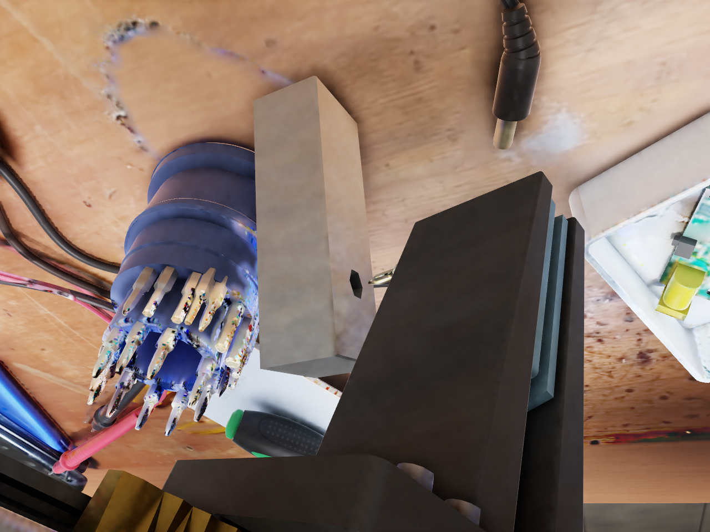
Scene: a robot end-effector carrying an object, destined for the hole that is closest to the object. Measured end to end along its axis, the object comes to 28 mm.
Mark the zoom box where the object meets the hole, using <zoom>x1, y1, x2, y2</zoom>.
<zoom>330, 230, 430, 330</zoom>
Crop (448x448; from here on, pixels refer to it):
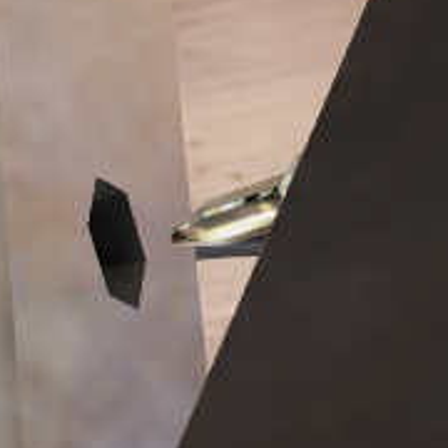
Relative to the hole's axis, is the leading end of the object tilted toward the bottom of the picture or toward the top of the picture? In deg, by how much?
5° down
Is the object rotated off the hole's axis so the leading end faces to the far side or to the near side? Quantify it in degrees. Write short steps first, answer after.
If it were straight, the object would be seen about 69° from end-on
It's seen about 49° from end-on
Its rear end leans 69 - 49 = 20° to the near side, so its leading end points to the far side
Answer: 20° to the far side
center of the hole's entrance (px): (117, 243)
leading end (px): (174, 238)
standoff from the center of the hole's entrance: 3.0 mm
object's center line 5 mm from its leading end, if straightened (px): (257, 219)
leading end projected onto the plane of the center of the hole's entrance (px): (125, 249)
